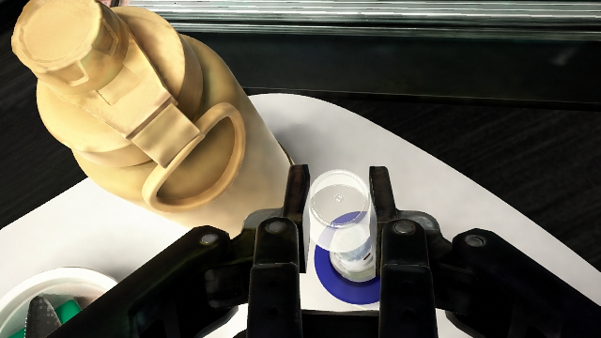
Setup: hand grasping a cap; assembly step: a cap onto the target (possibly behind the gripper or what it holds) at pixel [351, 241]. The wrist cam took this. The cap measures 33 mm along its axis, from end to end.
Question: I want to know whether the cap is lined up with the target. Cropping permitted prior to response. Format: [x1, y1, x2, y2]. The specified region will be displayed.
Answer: [300, 160, 440, 300]
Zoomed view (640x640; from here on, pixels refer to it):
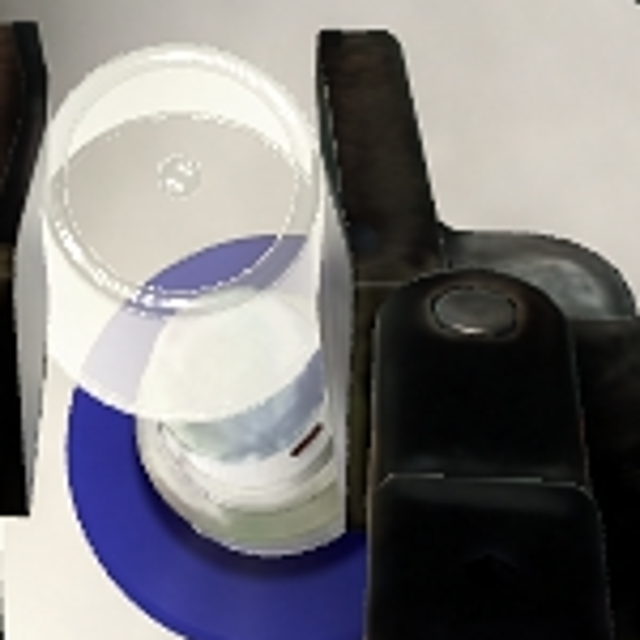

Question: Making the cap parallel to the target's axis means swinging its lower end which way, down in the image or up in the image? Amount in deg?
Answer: down, 0.2°

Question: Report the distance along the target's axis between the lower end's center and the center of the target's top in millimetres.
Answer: Can't tell exactly from nearly end-on: roughly 11 to 35 mm. A look from the side would help.
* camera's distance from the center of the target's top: 23.1 cm

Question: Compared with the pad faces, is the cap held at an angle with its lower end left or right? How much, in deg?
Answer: left, 0.2°

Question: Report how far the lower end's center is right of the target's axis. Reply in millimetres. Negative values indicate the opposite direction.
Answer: -2.2

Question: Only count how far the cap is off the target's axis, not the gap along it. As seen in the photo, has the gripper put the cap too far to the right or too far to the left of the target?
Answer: It has put it too far to the left.
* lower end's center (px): (180, 264)
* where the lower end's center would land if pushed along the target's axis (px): (213, 323)

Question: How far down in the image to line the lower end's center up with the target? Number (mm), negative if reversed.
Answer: 5.1
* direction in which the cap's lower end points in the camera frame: [0.08, 0.29, 0.96]
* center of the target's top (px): (237, 374)
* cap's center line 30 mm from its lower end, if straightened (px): (137, 185)

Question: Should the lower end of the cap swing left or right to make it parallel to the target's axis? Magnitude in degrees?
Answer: right, 6.0°

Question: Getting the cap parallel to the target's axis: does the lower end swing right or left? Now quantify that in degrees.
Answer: right, 6.0°
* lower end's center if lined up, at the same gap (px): (208, 321)
